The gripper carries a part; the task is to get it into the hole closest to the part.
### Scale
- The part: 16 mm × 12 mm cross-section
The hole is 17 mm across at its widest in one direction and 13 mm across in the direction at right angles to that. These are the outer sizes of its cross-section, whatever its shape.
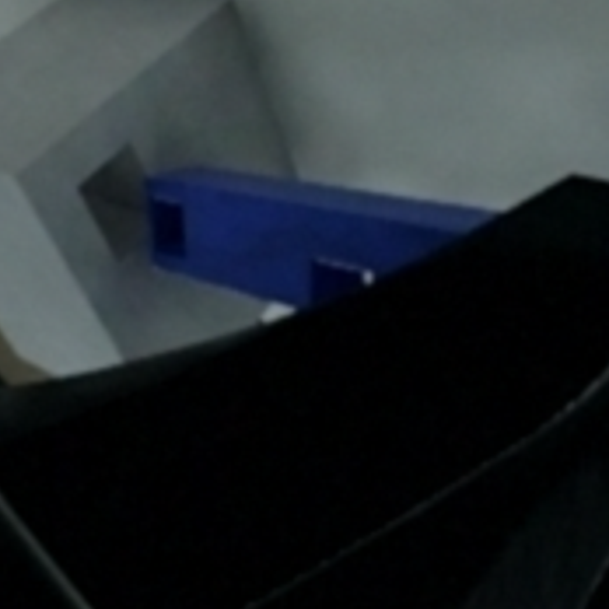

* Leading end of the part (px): (175, 215)
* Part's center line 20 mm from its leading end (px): (251, 232)
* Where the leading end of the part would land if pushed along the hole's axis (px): (160, 211)

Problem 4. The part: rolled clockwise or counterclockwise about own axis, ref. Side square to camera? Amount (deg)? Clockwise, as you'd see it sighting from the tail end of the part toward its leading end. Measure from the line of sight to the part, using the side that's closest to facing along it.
Counterclockwise, 21°
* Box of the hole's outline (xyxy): [76, 140, 167, 264]

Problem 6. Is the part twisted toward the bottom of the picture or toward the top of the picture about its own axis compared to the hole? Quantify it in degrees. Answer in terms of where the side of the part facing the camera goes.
Up, 27°
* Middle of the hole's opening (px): (124, 203)
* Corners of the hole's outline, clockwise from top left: (76, 187), (130, 140), (167, 217), (118, 264)

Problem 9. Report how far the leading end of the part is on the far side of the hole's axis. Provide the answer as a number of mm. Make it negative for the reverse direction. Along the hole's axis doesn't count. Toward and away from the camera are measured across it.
8.7

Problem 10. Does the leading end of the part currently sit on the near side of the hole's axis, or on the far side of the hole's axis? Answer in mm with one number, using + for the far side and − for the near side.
8.7
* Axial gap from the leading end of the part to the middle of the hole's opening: 3.8 mm
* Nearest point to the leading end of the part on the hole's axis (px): (138, 207)

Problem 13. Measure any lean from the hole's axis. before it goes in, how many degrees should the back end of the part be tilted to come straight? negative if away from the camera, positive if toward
-6°

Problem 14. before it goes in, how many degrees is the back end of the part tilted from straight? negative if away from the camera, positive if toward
+6°
